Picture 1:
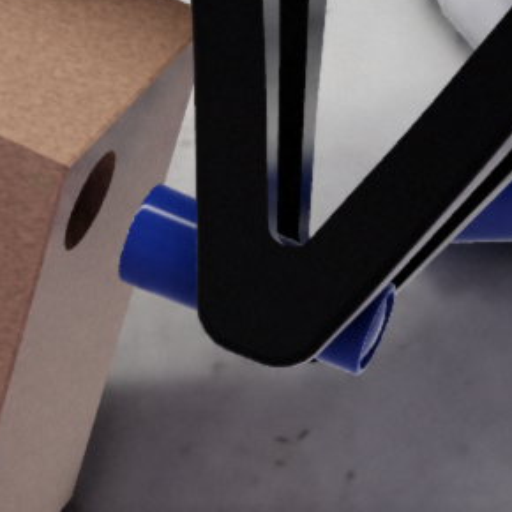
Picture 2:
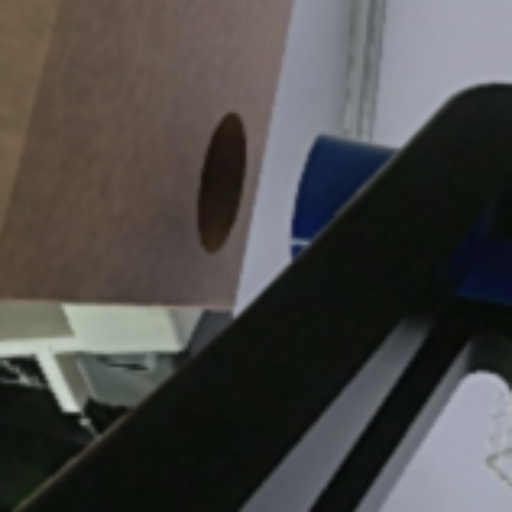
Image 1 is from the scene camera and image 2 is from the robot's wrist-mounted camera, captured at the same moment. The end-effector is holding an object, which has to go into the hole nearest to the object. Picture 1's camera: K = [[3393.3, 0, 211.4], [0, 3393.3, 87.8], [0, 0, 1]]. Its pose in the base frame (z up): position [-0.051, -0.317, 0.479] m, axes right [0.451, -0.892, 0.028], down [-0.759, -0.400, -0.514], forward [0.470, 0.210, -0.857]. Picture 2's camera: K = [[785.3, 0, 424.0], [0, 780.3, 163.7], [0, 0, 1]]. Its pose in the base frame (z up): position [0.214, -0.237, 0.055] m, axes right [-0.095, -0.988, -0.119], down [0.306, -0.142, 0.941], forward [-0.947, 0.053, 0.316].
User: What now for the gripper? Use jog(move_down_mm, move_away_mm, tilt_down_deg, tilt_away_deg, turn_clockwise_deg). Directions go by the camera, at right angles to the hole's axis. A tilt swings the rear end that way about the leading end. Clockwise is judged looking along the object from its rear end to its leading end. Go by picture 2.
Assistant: jog(-0.3, -1.8, -3, 0, 0)
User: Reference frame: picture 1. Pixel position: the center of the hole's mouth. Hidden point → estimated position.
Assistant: x=90, y=200
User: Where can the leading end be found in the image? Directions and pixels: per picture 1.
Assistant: x=141, y=232
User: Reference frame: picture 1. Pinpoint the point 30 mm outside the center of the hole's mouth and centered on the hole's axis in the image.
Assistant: x=292, y=294
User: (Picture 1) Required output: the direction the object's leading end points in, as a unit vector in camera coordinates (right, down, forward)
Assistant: [-0.90, -0.36, 0.24]
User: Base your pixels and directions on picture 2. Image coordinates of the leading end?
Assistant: x=309, y=198
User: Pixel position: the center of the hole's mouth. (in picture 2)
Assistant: x=224, y=182
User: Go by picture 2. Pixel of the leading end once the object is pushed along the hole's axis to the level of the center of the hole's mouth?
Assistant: x=228, y=186
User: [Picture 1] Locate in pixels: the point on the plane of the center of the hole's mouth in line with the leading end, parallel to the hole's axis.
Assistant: x=84, y=206
